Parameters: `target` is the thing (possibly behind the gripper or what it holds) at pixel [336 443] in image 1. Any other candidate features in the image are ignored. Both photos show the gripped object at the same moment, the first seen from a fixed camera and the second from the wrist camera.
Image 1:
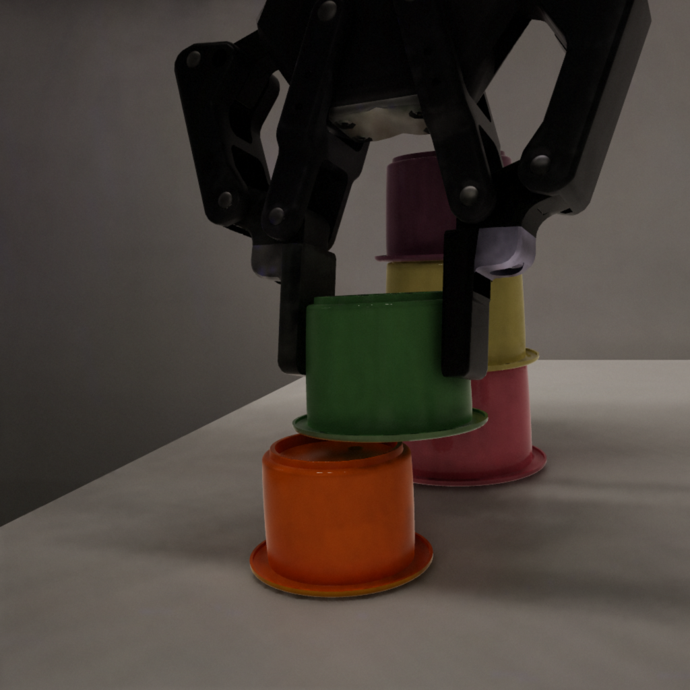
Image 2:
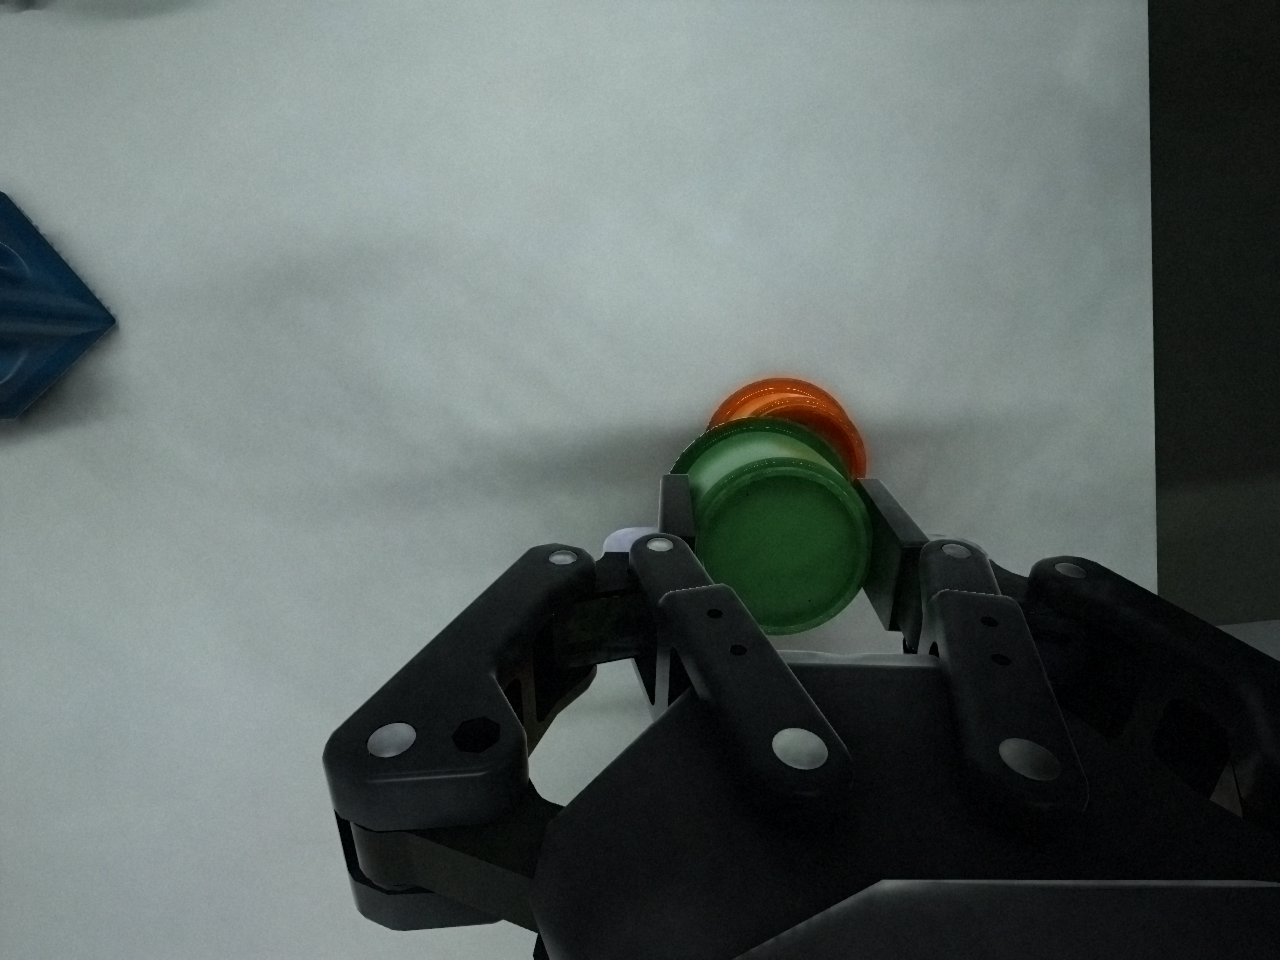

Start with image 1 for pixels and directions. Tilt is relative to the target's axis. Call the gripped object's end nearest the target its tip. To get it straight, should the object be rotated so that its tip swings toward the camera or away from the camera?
Away from the camera
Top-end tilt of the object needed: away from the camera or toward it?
The top end needs tilting 3° toward the camera.
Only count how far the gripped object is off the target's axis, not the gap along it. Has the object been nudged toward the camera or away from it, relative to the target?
Away from it
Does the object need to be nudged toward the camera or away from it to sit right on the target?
Toward it
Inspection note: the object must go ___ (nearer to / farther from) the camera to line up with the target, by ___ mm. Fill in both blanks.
Nearer to, 6.1 mm
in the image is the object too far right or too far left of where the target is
too far right
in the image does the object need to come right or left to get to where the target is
left
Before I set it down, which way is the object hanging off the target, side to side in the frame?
Right
